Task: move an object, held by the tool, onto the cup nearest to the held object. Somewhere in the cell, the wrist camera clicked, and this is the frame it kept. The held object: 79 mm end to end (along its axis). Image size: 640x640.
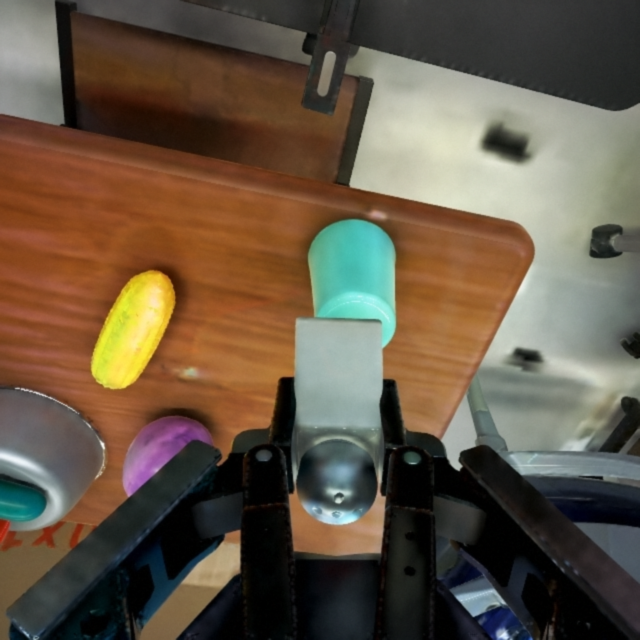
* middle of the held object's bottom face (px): (337, 350)
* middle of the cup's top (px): (355, 328)
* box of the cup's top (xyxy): [316, 294, 395, 358]
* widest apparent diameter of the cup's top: 79 px
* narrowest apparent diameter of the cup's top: 63 px
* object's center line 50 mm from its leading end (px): (337, 440)
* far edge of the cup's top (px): (356, 358)
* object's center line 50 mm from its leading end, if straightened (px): (338, 442)
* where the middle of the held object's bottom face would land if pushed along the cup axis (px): (337, 314)
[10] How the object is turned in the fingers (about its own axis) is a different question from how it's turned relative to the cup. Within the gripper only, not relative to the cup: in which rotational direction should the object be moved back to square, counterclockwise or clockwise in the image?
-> Counterclockwise
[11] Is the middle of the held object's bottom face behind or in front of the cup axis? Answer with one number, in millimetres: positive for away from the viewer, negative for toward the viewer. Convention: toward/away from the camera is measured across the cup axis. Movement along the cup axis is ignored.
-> -8.4
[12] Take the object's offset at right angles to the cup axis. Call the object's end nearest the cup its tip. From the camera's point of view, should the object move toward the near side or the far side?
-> Toward the far side.
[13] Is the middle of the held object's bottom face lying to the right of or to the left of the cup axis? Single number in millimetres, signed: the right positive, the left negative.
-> -8.4
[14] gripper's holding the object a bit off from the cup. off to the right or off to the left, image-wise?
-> to the left
